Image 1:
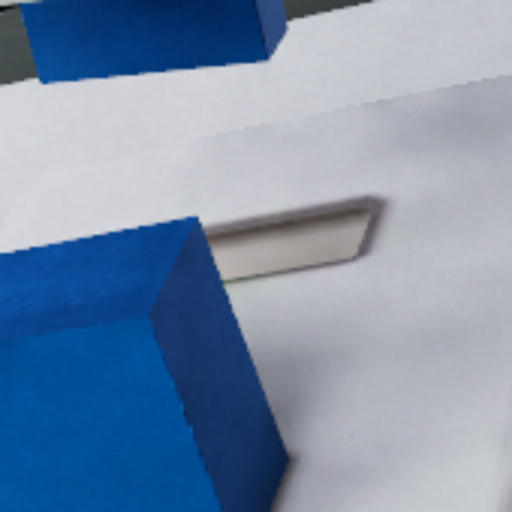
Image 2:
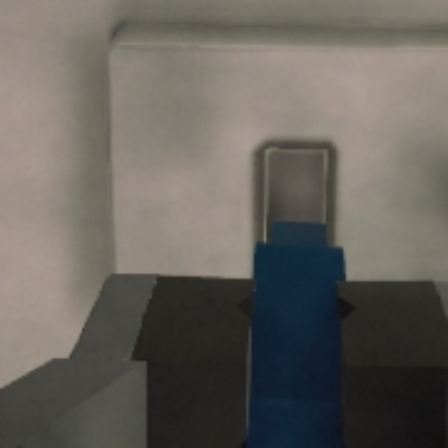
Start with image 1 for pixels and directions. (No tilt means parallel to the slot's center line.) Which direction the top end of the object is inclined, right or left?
It is inclined to the right.

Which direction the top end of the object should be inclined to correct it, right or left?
It should be inclined to the left.

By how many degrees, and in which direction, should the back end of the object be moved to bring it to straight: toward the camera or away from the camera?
2°, away from the camera
